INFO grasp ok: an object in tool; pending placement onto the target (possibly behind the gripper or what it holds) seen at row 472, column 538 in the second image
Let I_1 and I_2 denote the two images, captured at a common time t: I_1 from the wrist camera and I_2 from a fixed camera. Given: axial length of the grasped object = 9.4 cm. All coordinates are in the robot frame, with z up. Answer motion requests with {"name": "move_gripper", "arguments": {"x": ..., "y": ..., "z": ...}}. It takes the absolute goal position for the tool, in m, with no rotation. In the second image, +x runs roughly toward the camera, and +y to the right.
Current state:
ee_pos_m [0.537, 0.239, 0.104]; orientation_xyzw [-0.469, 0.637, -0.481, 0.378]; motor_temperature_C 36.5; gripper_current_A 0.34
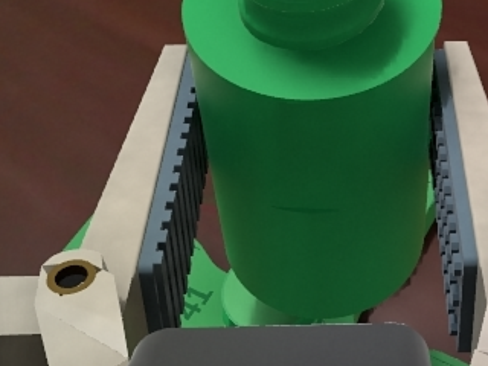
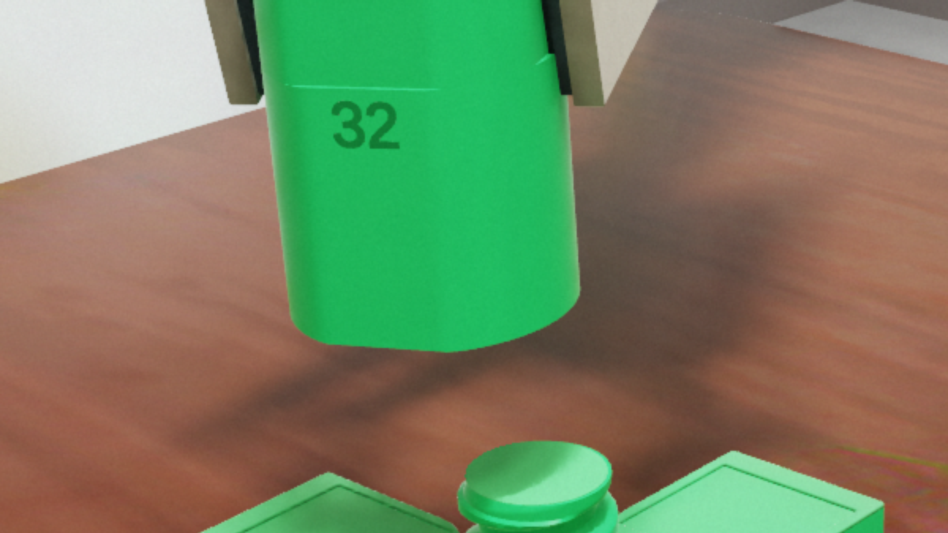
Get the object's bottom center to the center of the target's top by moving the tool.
{"name": "move_gripper", "arguments": {"x": 0.542, "y": 0.253, "z": 0.078}}
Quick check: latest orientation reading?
[-0.469, 0.637, -0.481, 0.378]
